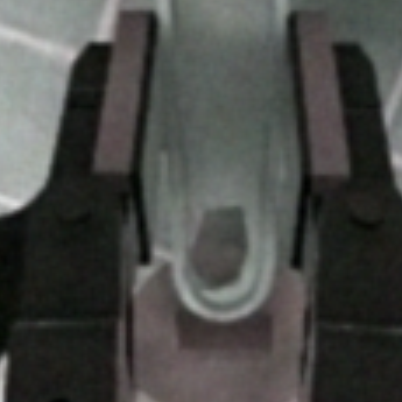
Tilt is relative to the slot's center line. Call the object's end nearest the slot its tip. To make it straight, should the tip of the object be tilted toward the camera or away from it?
The tip should be tilted 14.4° away from the camera.

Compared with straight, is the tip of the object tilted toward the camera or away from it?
The tip is tilted 14.4° toward the camera.

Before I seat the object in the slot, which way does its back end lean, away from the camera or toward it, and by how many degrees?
Away from the camera, by 14.4 degrees.

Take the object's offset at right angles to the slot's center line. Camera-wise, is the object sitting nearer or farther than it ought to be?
farther

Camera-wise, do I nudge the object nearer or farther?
nearer

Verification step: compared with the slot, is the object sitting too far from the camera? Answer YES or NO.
YES
